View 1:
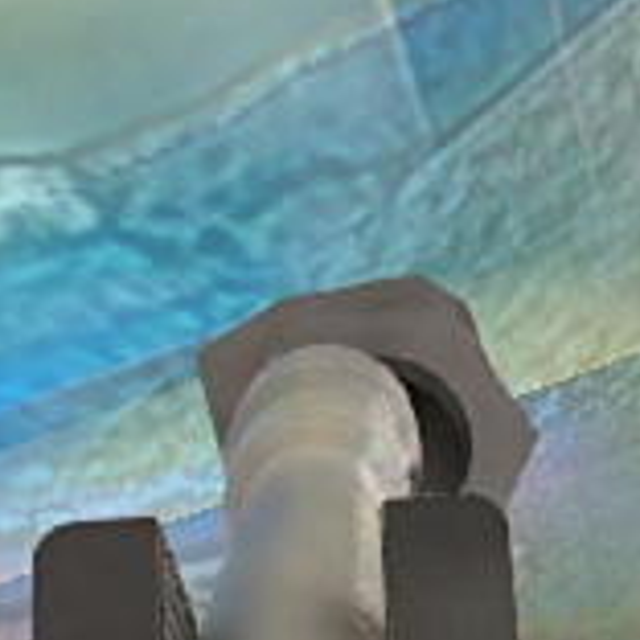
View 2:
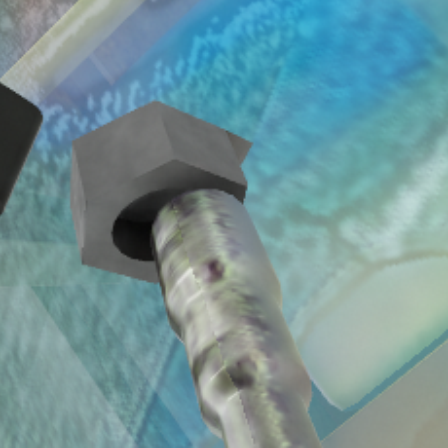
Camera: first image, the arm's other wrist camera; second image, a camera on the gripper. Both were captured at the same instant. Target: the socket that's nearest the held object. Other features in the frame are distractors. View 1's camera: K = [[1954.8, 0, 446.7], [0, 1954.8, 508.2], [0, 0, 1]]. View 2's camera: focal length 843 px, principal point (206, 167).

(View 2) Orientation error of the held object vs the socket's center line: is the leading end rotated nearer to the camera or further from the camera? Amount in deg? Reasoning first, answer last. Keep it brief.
If it were straight, the held object would be seen about 51° from end-on
It's seen about 33° from end-on
Its tail end leans 51 - 33 = 18° nearer to the camera, so its leading end points further from the camera
Final answer: 18° further

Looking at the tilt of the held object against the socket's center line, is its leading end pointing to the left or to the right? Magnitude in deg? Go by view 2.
1° right

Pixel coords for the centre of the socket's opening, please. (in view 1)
(381, 445)

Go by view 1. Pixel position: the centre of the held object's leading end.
(326, 432)

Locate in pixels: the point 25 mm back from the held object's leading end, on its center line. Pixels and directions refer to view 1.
(322, 462)

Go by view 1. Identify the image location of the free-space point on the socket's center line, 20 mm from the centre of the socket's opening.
(386, 420)

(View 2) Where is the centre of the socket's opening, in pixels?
(164, 226)

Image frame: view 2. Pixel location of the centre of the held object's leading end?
(201, 233)

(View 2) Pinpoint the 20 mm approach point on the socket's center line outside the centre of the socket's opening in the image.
(185, 292)

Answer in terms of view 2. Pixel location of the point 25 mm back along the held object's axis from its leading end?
(221, 295)

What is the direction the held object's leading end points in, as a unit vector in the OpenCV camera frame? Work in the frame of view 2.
[-0.17, -0.45, 0.88]

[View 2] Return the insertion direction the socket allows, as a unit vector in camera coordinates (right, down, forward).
[-0.26, -0.68, 0.68]

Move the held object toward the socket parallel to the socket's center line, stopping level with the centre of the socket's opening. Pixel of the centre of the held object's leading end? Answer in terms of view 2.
(195, 215)

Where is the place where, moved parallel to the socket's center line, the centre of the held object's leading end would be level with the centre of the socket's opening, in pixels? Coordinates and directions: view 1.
(326, 439)

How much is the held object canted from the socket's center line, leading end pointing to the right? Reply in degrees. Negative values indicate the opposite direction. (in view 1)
1
